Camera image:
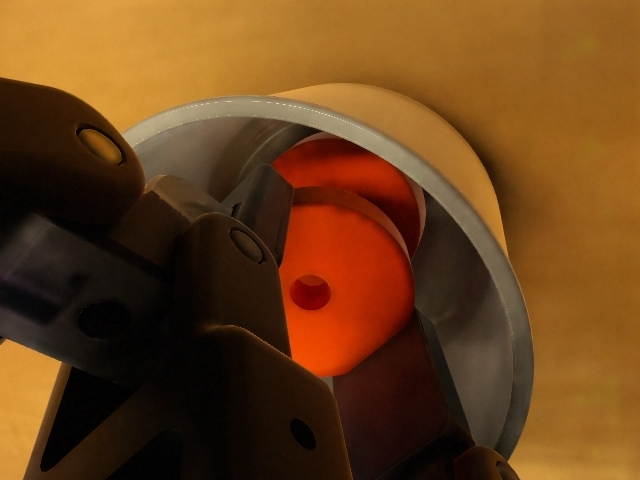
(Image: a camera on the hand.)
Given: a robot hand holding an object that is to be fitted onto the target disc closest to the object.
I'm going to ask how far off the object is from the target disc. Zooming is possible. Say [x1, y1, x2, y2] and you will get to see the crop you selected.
[150, 70, 480, 400]
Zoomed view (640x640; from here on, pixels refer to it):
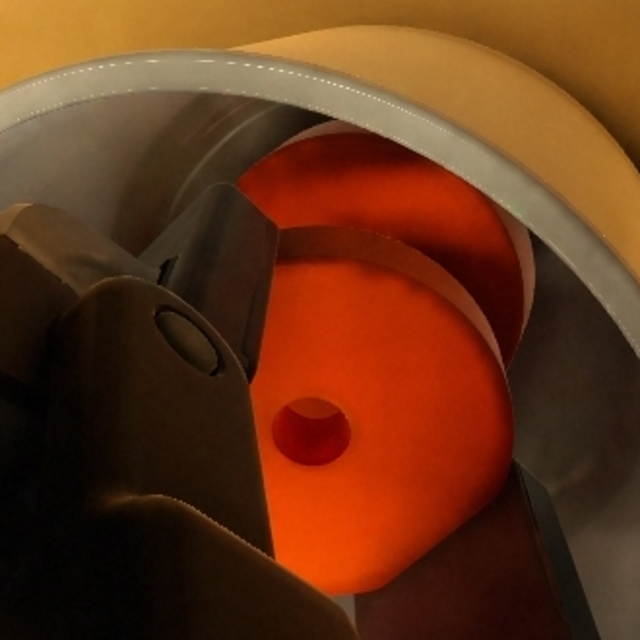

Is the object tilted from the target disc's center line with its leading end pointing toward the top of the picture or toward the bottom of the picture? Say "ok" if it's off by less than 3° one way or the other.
ok

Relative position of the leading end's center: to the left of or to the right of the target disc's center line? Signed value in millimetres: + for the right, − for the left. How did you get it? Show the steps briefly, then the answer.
Leading end at [324, 392], target disc at [355, 297]
Gap along the axis ≈ 13.1 mm
Pushed straight on, it lands at [358, 343]
Its miss has a component of 3.3 px to the right
Scale that way ≈ 8.7 px/mm
Offset = 3.3 / 8.7 = 0.4 mm
Answer: 0.4

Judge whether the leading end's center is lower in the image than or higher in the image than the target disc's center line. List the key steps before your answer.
Leading end at [324, 392], target disc at [355, 297]
Gap along the axis ≈ 13.1 mm
Pushed straight on, it lands at [358, 343]
Its miss has a component of 46.3 px toward the bottom of the picture
Scale that way ≈ 8.29 px/mm
Offset = 46.3 / 8.29 = 5.6 mm
Answer: Lower

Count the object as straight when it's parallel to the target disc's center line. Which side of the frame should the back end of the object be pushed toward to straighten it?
Left

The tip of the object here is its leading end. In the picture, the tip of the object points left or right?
left

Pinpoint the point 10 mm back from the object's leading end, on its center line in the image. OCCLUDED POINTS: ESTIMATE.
[322, 440]

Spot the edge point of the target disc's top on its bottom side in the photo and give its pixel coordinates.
[354, 445]

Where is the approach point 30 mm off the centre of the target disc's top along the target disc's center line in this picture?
[264, 414]

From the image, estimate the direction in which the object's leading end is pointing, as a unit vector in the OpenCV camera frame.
[0.02, -0.40, 0.91]

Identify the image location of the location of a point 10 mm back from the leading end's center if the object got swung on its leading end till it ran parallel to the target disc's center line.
[293, 436]

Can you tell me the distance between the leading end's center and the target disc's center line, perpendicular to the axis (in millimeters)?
5.6
